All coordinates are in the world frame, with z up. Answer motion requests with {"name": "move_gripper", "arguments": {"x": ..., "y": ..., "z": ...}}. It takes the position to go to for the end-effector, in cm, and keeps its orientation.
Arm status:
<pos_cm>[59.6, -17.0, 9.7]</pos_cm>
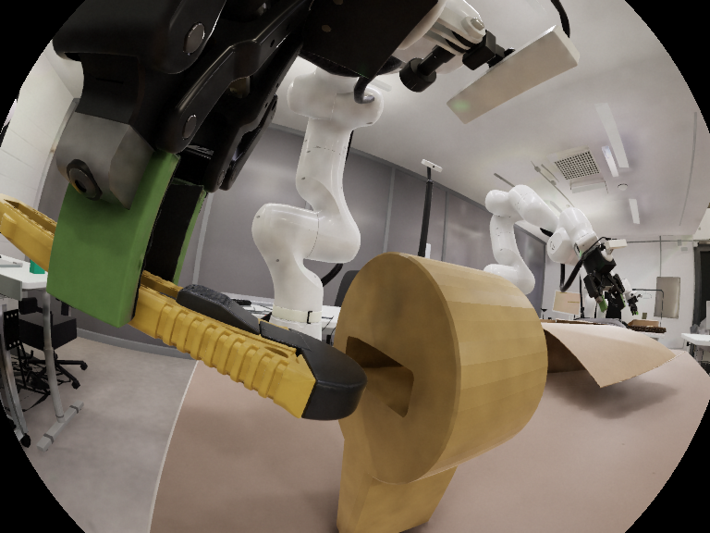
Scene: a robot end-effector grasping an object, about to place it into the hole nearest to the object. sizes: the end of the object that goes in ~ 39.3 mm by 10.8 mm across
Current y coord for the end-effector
-17.0

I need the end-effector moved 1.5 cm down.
{"name": "move_gripper", "arguments": {"x": 59.6, "y": -17.0, "z": 8.2}}
